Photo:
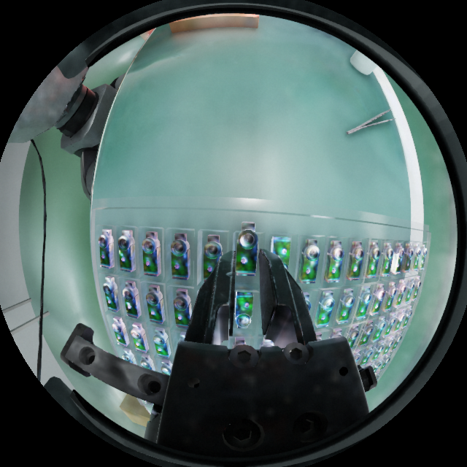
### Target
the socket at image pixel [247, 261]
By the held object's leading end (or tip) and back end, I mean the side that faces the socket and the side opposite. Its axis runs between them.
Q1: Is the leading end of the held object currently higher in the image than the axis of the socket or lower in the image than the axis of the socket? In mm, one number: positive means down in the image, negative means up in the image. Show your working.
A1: Leading end at (246, 247), socket at (247, 261)
Gap along the axis ≈ 4.7 mm
Pushed straight in, it lands at (246, 246)
Its miss has a component of 15.1 px up in the image
Scale that way ≈ 1.45 px/mm
Offset = 15.1 / 1.45 = 10.4 mm
Answer: -10.4
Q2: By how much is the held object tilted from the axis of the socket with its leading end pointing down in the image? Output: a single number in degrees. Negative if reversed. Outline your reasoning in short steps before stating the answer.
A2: Leading end at (246, 247)
10 mm back along its center line: (247, 251)
If it were straight, that would be at (248, 249)
The difference has a component of 1.3 px down in the image
At about 1.69 px/mm, that's 1.3 / 1.69 = 0.8 mm
Its back end leans asin(0.8 / 10) = 5° that way, so its leading end points up in the image
Answer: -5
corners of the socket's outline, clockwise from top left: (233, 230), (265, 232), (260, 289), (230, 288)
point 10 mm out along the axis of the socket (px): (249, 265)
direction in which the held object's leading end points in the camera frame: [0.02, -0.15, 0.99]
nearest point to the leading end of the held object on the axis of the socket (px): (248, 263)
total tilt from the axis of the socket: 5°
